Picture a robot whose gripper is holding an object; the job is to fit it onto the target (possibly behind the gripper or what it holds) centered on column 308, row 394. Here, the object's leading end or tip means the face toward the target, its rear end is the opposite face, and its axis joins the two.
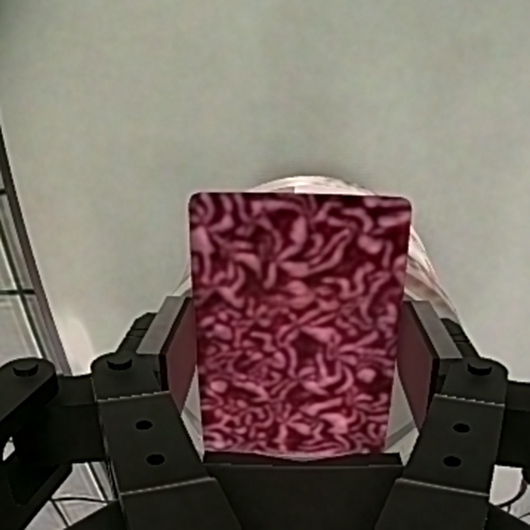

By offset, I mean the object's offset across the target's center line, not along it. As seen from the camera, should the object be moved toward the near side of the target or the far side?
far
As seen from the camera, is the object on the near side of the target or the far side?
near
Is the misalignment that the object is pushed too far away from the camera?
No
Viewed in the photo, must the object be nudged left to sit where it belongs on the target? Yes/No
No
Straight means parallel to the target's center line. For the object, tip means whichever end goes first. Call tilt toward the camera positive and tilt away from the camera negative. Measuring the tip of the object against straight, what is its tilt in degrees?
-5°
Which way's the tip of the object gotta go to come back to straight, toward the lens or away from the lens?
Toward
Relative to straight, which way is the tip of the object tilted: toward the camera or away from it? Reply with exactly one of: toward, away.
away
